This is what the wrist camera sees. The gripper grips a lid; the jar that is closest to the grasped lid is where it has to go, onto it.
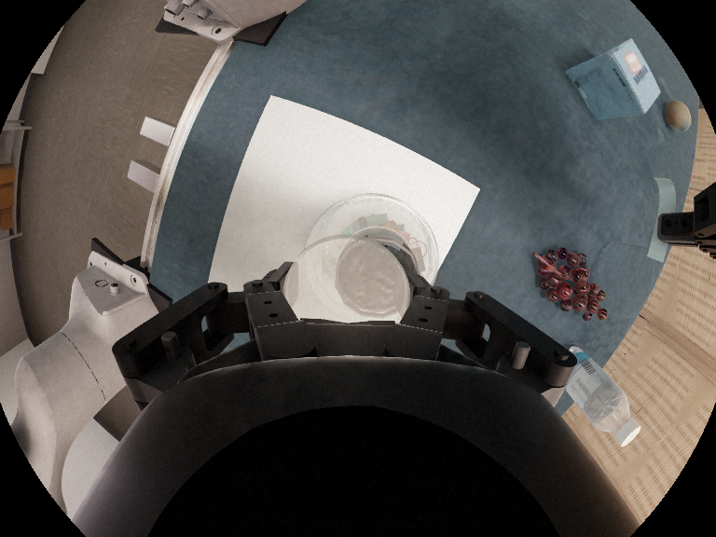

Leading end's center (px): [346, 294]
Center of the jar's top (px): [377, 280]
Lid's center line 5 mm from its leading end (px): [346, 298]
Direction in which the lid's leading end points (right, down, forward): [-0.04, -0.29, 0.96]
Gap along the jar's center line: 34 mm
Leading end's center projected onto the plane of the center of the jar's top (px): [351, 272]
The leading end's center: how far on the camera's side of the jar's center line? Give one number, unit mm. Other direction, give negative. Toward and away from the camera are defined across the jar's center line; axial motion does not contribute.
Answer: 3
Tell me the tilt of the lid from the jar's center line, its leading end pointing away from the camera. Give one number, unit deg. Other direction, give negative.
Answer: 1
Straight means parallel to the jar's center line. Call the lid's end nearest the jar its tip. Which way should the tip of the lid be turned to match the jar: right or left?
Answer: Right
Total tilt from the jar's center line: 5 deg
